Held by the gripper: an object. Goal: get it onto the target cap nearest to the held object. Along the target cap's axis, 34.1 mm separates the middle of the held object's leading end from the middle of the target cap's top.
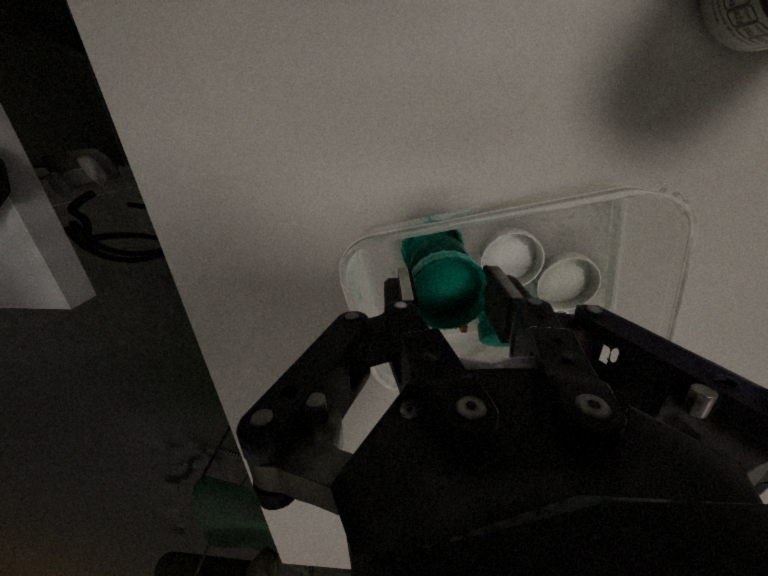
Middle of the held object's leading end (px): (444, 284)
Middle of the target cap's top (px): (440, 269)
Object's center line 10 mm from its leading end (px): (447, 293)
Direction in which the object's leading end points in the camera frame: [0.00, -0.45, 0.89]
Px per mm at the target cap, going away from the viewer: 1.4
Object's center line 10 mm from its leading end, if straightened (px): (446, 294)
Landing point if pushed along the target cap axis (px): (440, 259)
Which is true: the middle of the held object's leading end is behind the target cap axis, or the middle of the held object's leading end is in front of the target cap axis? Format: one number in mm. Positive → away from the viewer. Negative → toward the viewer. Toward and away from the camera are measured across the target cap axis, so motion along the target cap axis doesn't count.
-7
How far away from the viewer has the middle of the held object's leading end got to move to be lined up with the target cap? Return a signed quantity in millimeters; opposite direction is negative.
+7
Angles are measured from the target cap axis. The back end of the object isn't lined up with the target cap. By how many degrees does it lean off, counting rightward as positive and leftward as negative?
+5°
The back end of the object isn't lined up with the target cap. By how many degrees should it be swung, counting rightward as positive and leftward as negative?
-5°
